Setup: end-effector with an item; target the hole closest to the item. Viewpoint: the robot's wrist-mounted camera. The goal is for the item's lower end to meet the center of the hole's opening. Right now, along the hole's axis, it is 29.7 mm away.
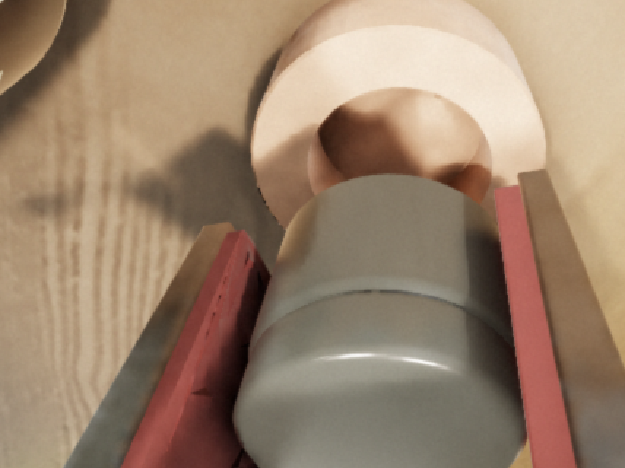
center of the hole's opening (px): (400,173)
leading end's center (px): (395,268)
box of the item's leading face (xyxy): [282, 174, 507, 341]
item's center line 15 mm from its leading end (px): (388,355)
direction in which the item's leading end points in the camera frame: [0.00, -0.64, 0.77]
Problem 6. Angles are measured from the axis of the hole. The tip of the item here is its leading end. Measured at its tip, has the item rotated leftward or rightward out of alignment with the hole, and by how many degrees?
Rightward, 3°
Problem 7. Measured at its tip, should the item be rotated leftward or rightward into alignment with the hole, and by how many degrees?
Leftward, 3°
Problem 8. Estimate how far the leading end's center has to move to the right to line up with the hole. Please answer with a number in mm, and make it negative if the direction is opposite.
0.8
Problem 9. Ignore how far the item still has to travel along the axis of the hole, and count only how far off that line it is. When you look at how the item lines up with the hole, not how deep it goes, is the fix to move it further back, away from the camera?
Yes
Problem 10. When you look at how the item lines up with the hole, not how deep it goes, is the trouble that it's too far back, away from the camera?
No
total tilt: 3 degrees
